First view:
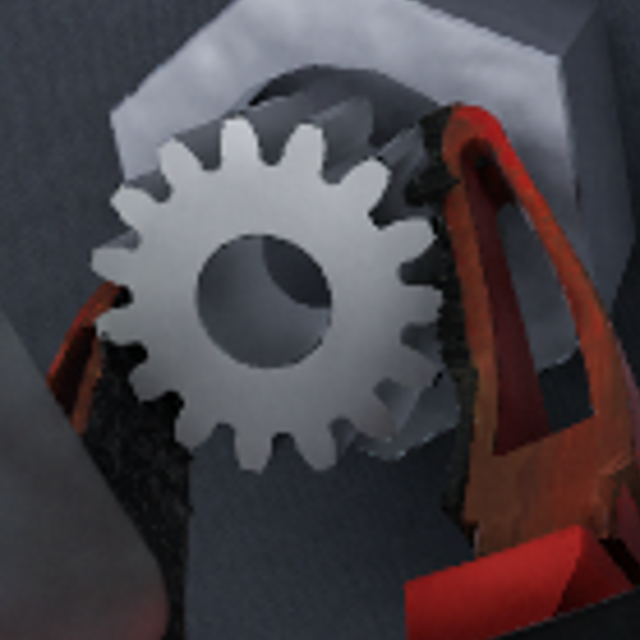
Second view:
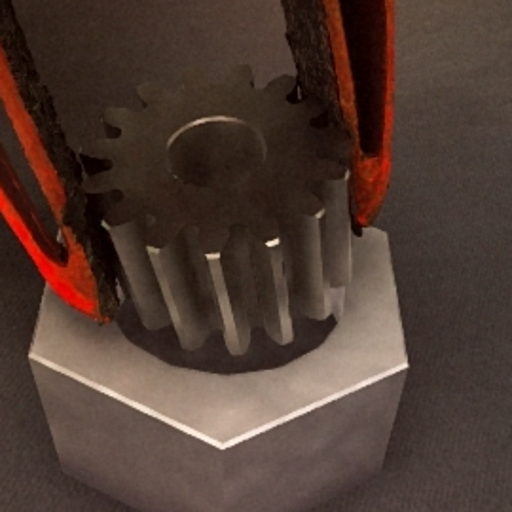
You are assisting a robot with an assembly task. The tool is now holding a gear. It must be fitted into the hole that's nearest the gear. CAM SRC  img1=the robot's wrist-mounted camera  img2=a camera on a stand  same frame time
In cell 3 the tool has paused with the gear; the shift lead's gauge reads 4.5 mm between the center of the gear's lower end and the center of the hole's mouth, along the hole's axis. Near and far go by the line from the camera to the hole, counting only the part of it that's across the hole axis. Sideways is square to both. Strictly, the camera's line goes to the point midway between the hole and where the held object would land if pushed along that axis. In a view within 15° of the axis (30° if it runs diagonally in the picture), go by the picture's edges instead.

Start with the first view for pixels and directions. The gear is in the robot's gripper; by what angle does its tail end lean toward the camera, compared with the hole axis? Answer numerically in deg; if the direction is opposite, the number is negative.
11.7
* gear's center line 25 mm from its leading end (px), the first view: (263, 301)
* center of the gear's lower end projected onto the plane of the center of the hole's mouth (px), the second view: (238, 279)
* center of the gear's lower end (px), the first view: (319, 251)
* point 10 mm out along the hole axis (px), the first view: (314, 253)
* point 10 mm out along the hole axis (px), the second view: (227, 242)
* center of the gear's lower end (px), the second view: (238, 260)
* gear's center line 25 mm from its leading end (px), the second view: (215, 152)
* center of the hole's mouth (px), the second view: (227, 285)
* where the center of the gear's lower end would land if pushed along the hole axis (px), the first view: (332, 238)
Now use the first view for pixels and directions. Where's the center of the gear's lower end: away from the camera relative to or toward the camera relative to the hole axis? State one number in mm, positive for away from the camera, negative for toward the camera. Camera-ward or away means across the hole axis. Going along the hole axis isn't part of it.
2.6
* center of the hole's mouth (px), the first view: (342, 225)
